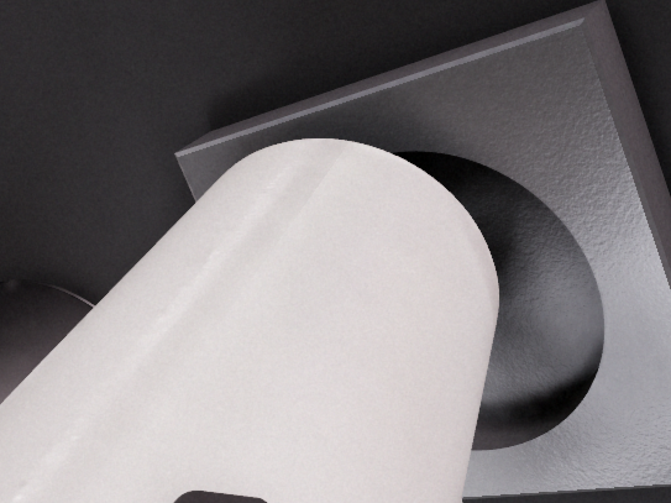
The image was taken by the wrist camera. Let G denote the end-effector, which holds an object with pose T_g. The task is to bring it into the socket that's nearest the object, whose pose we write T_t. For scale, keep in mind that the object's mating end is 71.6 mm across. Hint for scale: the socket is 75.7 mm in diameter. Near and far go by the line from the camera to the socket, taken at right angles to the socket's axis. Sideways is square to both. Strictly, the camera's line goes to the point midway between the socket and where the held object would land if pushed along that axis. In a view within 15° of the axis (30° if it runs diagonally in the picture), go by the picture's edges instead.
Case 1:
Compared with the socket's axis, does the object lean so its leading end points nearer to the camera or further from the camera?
nearer
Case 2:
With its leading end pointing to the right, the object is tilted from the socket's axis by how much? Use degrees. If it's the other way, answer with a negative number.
-10
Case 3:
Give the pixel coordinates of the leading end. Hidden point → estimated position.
[344, 272]
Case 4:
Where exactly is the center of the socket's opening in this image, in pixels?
[433, 308]
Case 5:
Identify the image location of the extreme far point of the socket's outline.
[348, 400]
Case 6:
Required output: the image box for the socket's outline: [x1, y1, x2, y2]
[287, 151, 604, 450]
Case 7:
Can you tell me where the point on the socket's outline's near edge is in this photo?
[537, 197]
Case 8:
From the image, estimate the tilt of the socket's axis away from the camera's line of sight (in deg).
34°
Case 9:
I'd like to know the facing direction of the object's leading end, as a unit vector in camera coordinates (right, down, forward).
[0.35, -0.53, 0.78]
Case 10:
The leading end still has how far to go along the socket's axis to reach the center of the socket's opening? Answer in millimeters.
8.6 mm
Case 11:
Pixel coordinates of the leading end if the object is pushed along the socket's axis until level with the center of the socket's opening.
[359, 256]
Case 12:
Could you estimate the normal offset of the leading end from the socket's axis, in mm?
20.7 mm
